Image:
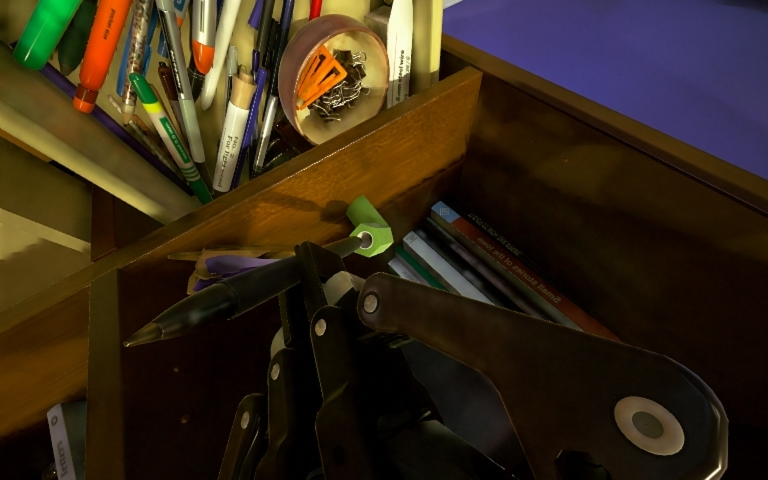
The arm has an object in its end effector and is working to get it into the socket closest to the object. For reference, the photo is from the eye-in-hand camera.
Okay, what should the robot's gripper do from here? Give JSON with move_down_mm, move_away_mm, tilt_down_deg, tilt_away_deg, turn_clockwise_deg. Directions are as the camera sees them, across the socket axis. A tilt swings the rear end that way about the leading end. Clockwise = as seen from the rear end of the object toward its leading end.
{"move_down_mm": 0.2, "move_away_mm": -1.7, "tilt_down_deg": -5, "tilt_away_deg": 3, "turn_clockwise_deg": 0}
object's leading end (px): (358, 241)
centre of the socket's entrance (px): (364, 240)
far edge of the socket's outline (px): (357, 241)
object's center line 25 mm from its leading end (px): (346, 246)
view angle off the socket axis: 21.6°
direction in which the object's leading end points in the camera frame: [0.21, -0.13, 0.97]
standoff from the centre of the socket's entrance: 8.0 mm
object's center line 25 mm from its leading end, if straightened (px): (344, 243)
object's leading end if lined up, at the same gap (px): (360, 240)
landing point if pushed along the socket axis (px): (362, 240)
